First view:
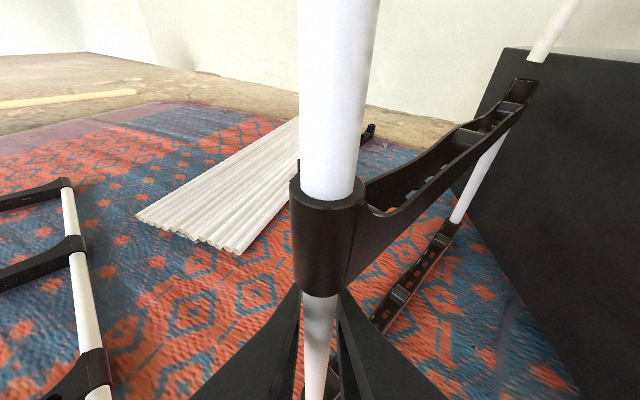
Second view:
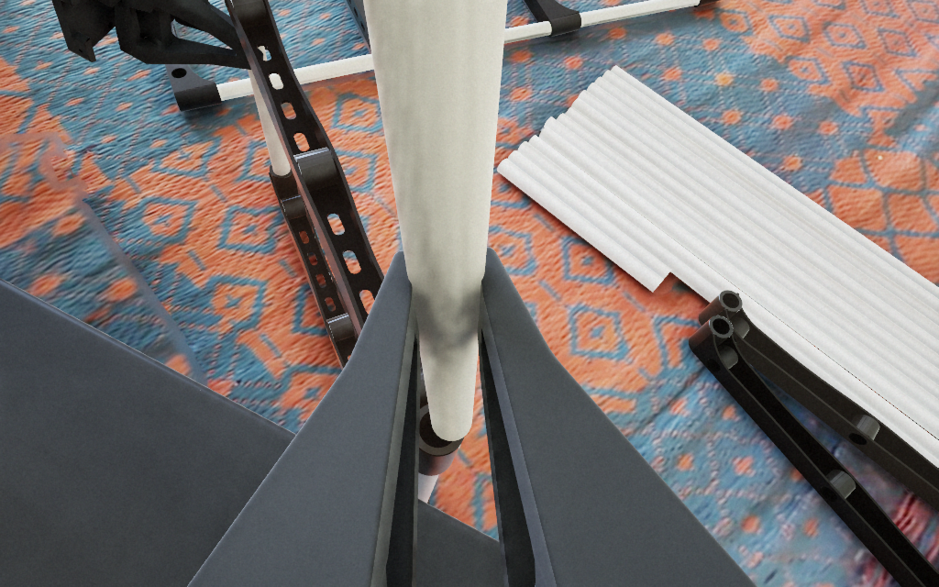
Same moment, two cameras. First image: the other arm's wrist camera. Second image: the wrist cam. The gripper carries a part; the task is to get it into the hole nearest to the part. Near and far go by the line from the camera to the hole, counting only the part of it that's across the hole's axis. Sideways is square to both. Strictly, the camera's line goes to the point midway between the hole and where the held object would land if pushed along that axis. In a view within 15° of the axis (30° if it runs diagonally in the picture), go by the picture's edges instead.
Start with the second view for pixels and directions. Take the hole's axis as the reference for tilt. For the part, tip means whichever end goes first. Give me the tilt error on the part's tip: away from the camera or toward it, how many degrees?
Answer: Away from the camera, 3°
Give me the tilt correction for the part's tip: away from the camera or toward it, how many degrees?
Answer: Toward the camera, 3°
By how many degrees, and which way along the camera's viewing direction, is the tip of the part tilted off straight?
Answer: 3° away from the camera
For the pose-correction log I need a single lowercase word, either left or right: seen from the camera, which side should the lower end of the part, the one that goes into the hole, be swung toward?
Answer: left
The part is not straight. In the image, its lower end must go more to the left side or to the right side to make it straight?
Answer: left
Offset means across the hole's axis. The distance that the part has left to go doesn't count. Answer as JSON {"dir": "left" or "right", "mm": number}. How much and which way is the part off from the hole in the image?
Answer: {"dir": "right", "mm": 3.6}
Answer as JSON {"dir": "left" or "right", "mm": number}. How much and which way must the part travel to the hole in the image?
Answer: {"dir": "left", "mm": 3.6}
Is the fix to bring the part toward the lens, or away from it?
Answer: Away from the lens, 0.6 mm.
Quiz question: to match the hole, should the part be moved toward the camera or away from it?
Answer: Away from it
